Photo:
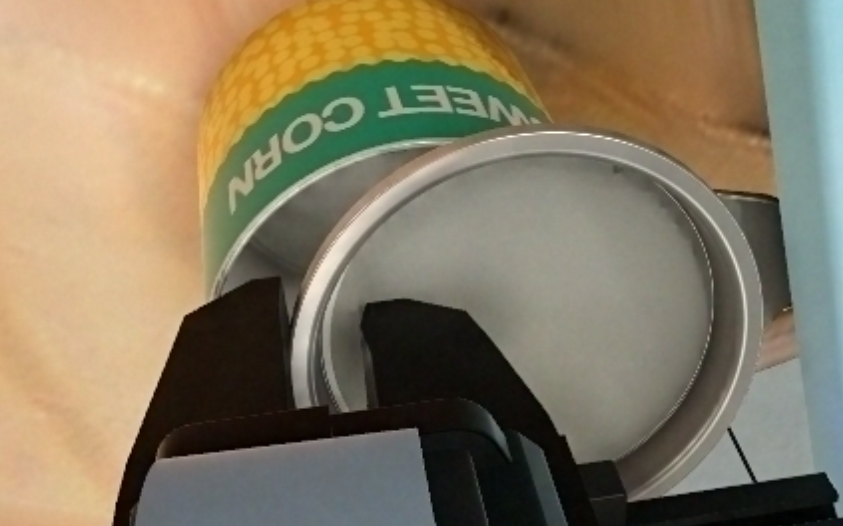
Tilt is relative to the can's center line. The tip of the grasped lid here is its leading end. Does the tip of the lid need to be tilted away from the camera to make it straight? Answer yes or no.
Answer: no
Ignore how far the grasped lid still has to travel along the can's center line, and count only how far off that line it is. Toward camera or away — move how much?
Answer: 1.1 mm away from the camera.
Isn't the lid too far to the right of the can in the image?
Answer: Yes
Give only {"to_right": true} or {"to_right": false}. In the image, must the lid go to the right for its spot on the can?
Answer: {"to_right": false}
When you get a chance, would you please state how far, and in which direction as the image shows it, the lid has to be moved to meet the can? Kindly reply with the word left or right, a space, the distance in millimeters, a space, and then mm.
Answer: left 12.5 mm
